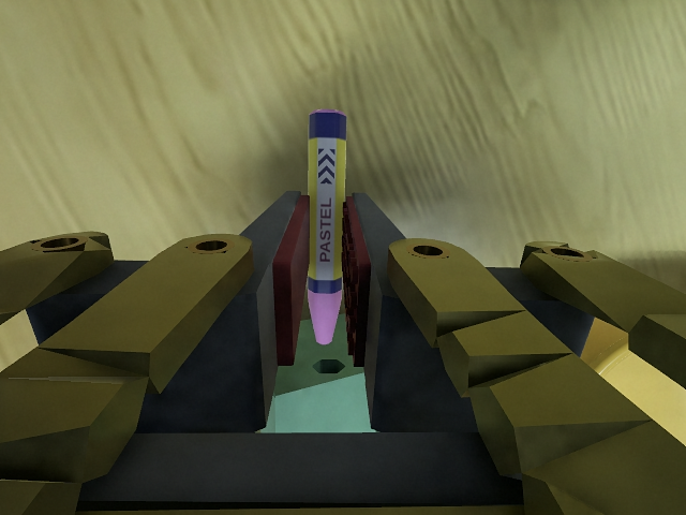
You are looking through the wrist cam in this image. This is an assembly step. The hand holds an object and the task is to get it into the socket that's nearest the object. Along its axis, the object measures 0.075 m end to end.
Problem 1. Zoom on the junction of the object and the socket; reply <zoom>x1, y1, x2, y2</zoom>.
<zoom>190, 180, 430, 420</zoom>
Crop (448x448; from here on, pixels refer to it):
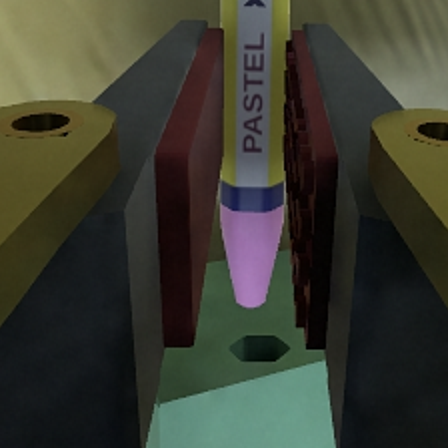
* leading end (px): x=250, y=303
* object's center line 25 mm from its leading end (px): x=252, y=173
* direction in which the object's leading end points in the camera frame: [-0.03, 0.98, 0.21]
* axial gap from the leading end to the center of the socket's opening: 12.4 mm
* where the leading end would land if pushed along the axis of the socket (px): x=250, y=365
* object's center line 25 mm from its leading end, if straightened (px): x=250, y=171
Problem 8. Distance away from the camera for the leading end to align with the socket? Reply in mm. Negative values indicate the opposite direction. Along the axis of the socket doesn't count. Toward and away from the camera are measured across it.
7.0
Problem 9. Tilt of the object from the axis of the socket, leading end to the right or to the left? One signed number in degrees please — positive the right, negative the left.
-1
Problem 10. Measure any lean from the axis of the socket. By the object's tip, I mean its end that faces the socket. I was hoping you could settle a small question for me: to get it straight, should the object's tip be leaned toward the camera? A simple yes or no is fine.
Yes
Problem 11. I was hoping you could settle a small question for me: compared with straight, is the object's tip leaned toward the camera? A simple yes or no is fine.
No
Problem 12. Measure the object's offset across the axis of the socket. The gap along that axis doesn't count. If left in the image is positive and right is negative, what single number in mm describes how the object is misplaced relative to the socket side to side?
+1.7 mm
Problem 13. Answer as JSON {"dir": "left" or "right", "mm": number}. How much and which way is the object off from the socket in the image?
{"dir": "left", "mm": 1.7}
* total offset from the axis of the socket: 7.2 mm
